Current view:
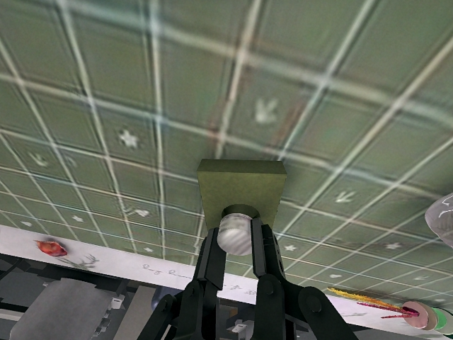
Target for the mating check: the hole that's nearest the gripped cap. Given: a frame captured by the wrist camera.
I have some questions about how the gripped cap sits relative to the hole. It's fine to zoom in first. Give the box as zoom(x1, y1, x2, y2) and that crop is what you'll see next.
zoom(200, 180, 300, 280)
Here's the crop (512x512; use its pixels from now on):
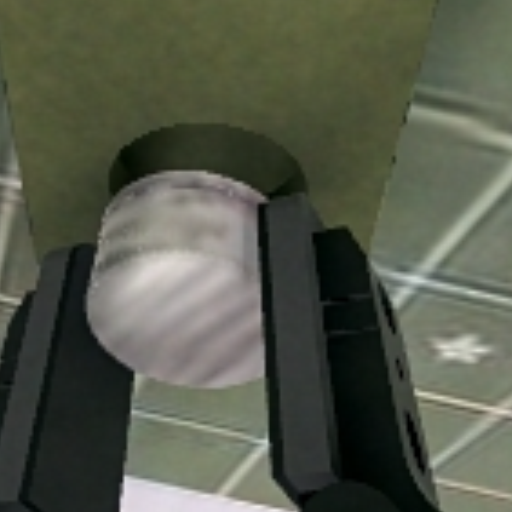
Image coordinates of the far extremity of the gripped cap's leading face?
[193, 300]
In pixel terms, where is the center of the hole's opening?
[206, 190]
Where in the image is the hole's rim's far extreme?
[204, 248]
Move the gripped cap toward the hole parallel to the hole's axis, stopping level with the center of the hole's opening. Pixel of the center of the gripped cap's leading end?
[197, 189]
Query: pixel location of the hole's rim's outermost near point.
[208, 123]
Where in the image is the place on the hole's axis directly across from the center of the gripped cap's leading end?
[205, 240]
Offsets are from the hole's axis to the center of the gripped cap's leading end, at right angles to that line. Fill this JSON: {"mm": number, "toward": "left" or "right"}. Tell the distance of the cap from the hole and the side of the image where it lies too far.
{"mm": 1.6, "toward": "left"}
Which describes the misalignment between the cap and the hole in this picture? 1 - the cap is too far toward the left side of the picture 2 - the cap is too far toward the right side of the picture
1
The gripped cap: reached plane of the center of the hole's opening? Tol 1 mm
No
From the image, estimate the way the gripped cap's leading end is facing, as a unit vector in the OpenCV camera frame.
[0.15, -0.47, 0.87]
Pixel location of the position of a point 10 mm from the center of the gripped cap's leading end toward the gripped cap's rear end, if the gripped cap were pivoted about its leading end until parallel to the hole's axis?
[193, 297]
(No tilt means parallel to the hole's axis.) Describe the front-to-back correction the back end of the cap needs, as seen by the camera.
Leaning away from the camera
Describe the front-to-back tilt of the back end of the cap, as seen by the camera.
Leaning toward the camera
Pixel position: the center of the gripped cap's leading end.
[195, 239]
